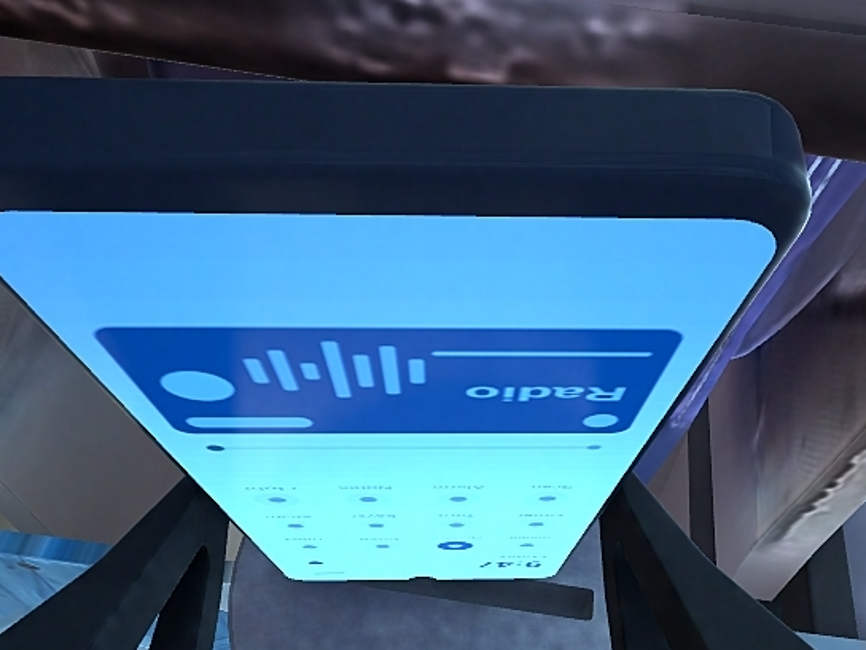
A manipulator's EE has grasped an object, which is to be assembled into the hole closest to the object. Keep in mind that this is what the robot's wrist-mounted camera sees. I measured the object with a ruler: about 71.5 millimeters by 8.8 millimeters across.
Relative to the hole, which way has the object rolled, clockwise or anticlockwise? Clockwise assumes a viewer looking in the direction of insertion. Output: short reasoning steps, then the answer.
Across its leading end, its midline runs from (300, 566) to (543, 564)
Matched to the hole, that would run from (303, 547) to (542, 583)
So it's rolled about 9° anticlockwise
=> anticlockwise
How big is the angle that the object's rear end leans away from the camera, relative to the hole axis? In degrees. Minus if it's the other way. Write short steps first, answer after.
If it were straight, the object would be seen about 24° from end-on
It's seen about 12° from end-on
Its rear end leans 24 - 12 = 12° nearer to the camera, so its leading end points further from the camera
=> -12
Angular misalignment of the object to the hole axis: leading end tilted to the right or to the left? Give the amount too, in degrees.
1° right
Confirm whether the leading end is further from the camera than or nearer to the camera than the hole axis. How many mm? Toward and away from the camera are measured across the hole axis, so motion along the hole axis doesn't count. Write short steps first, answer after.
Leading end at (422, 565), hole at (467, 586)
Gap along the axis ≈ 16.1 mm
Pushed straight in, it lands at (420, 588)
Its miss has a component of 9.4 px nearer to the camera
Scale that way ≈ 3.3 px/mm
Offset = 9.4 / 3.3 = 2.8 mm
=> 2.8 mm nearer
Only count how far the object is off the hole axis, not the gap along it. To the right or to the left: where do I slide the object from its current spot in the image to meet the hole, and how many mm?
To the right, 13.1 mm
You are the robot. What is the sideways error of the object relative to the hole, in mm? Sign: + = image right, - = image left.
-13.1 mm
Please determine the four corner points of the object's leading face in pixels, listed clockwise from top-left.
(301, 549), (542, 547), (544, 580), (299, 583)
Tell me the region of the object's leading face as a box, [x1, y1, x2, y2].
[299, 547, 544, 583]
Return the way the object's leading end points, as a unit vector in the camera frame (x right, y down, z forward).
[-0.04, 0.34, 0.94]
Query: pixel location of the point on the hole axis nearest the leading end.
(472, 562)
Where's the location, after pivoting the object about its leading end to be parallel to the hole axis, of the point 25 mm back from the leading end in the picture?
(426, 522)
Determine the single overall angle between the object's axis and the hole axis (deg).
12
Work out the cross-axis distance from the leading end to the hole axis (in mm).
13.4
